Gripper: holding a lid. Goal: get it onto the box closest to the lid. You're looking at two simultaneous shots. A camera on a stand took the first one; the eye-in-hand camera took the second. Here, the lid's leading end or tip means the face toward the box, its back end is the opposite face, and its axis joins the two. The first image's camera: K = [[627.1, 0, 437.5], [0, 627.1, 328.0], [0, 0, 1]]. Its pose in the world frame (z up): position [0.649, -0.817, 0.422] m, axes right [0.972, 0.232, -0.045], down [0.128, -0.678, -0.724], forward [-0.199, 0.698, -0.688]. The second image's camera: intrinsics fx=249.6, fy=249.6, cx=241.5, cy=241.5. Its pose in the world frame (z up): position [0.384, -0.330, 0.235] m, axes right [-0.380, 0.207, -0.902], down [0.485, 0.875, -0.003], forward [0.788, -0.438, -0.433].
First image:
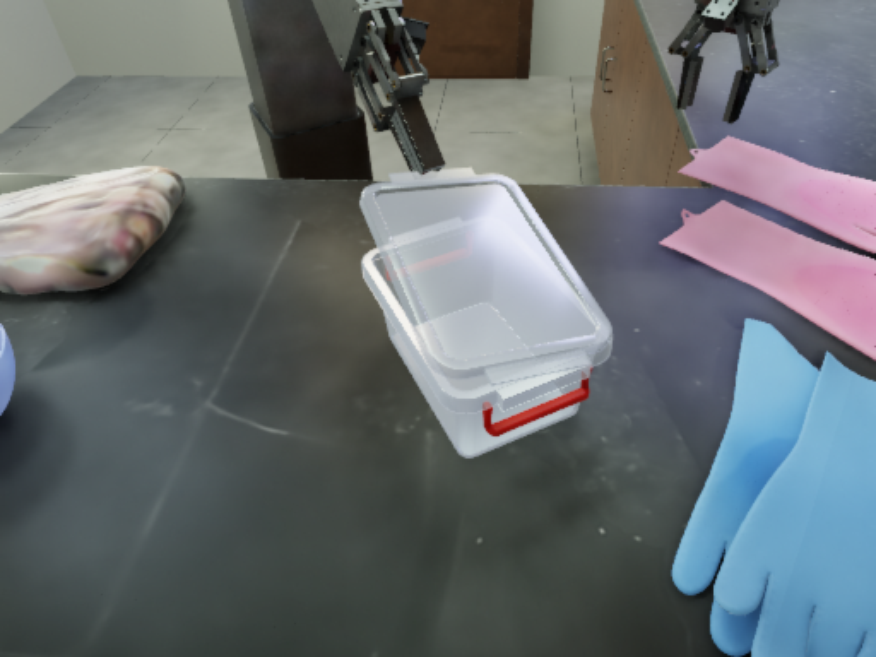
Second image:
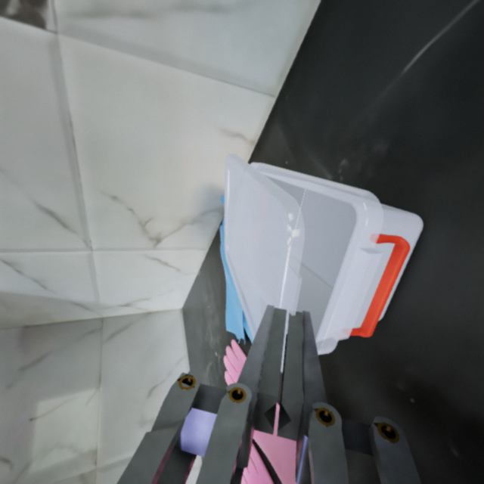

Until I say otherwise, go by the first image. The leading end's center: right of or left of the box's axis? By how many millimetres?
right, 0.5 mm

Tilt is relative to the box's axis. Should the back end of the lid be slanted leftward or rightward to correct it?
It should be slanted leftward.

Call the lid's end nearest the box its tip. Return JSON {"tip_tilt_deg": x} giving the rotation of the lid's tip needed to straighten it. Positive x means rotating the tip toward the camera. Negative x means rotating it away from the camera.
{"tip_tilt_deg": 5}

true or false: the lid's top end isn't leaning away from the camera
true

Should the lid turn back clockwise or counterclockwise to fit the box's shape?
counterclockwise
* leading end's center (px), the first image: [477, 264]
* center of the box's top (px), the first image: [477, 292]
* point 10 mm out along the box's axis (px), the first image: [477, 283]
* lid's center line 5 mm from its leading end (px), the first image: [479, 259]
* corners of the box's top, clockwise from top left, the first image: [351, 247], [491, 206], [632, 348], [457, 418]
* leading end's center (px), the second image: [250, 242]
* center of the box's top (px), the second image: [273, 240]
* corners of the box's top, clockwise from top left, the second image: [243, 159], [389, 200], [322, 376], [227, 256]
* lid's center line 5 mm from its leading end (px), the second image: [245, 243]
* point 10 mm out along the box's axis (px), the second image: [264, 240]
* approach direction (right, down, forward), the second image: [0.90, 0.00, 0.43]
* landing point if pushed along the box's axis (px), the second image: [273, 243]
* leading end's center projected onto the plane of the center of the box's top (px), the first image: [478, 291]
